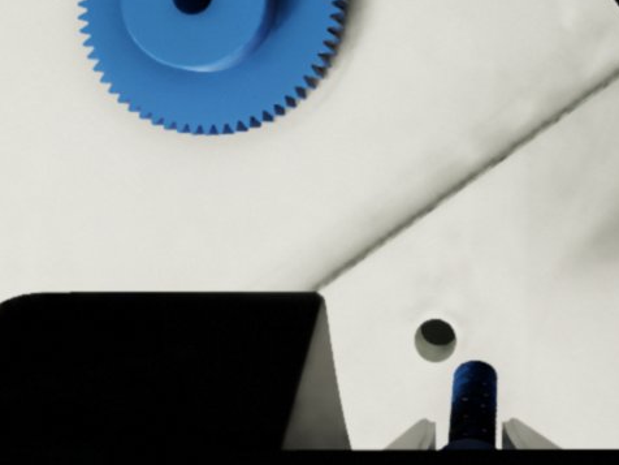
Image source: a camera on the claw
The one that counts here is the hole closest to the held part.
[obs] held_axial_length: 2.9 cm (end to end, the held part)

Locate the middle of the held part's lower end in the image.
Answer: (475,376)
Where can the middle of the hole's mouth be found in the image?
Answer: (435,340)
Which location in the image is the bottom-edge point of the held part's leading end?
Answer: (476,393)
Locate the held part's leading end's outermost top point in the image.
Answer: (474,358)
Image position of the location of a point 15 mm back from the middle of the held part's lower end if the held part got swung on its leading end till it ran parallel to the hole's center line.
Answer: (473,400)
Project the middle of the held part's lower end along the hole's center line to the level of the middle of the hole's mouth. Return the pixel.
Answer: (477,341)
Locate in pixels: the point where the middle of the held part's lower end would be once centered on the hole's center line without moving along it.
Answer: (426,374)
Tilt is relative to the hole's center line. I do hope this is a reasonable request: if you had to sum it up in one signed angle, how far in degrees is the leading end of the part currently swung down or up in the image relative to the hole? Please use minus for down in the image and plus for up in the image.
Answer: +28°
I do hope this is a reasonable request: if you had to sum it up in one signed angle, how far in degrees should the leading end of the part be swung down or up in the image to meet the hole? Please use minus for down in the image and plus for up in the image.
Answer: -28°
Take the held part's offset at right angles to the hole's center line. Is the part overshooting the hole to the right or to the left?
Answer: right
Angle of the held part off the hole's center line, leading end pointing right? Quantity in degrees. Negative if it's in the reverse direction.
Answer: 1
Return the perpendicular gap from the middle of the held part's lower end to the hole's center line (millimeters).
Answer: 9.1 mm
